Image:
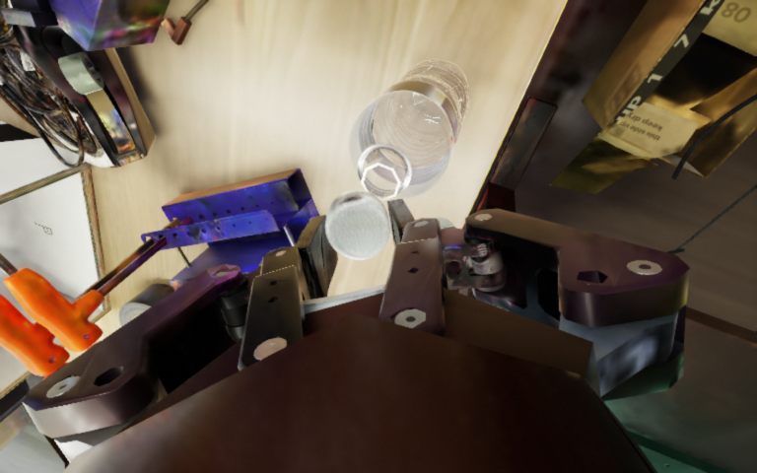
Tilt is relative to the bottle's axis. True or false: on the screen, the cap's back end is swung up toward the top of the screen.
True
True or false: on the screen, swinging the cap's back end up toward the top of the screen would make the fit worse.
True
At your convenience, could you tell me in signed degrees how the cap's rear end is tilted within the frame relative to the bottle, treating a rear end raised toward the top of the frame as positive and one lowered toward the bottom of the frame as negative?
+12°
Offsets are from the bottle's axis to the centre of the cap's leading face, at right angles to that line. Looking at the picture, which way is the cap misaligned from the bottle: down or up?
Up
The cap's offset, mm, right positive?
2 mm
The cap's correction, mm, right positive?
-2 mm
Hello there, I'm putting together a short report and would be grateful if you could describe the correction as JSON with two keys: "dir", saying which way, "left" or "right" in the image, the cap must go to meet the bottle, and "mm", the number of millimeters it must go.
{"dir": "left", "mm": 2}
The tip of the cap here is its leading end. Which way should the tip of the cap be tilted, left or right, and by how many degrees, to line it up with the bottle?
Right, 16 degrees
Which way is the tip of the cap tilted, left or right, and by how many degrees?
Left, 16 degrees
